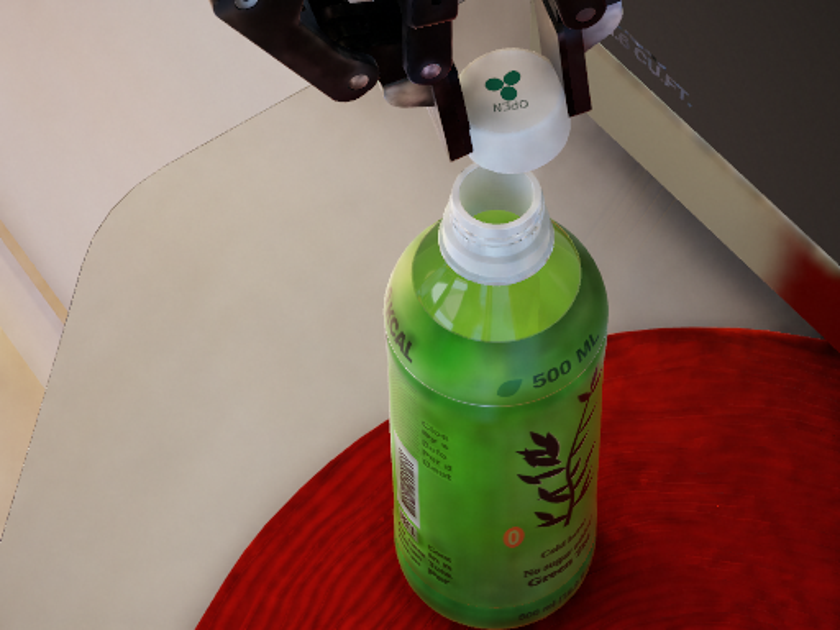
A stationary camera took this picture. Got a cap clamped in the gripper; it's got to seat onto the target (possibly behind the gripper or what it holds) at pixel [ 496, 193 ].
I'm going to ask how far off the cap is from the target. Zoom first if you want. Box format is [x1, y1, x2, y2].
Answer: [420, 50, 640, 270]
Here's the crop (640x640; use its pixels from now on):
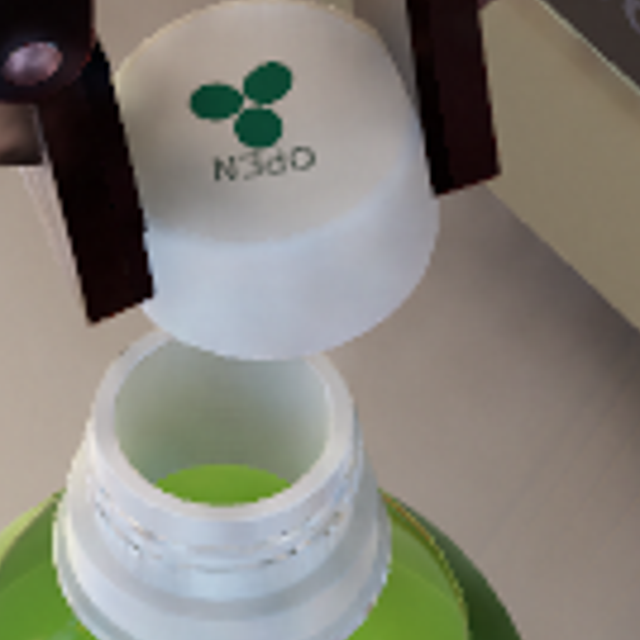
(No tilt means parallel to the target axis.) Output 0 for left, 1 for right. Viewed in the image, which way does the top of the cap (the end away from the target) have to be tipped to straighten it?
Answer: 1
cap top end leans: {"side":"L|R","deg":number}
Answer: {"side":"L","deg":6.6}
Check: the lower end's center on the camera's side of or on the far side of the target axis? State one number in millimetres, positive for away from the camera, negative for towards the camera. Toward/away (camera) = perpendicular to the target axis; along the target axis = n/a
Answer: 0
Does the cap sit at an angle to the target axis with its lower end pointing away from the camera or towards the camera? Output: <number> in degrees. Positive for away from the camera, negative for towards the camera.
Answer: 2.1
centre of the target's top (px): (222, 416)
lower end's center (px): (277, 232)
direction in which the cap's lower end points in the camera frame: [0.14, 0.52, 0.84]
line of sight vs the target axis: 36.4°
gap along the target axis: 28 mm
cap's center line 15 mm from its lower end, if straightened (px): (278, 131)
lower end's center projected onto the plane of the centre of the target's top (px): (274, 413)
